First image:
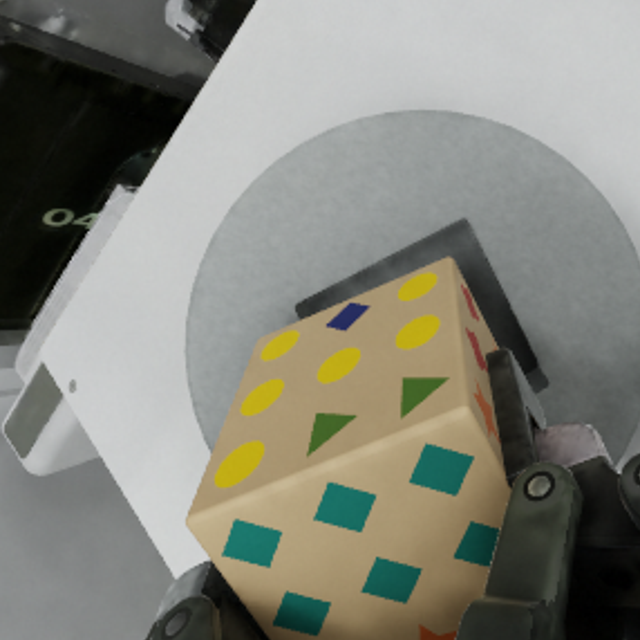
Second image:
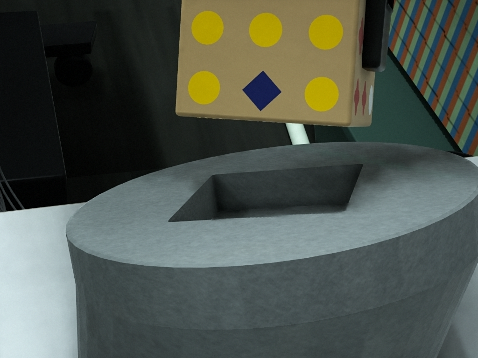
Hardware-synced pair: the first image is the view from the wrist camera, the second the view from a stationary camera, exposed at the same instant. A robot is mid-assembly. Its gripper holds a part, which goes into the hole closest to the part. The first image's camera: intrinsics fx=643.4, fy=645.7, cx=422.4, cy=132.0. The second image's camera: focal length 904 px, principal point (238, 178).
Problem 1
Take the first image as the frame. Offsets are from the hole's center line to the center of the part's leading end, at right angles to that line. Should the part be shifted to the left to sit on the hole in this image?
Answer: No

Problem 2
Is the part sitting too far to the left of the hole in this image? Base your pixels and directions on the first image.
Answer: Yes

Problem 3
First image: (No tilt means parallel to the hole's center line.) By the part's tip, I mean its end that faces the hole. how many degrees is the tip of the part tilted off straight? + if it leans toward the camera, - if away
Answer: +15°

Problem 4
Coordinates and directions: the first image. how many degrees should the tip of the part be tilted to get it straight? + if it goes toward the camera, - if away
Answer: -15°

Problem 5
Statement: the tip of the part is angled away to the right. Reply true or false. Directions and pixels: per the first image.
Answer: true
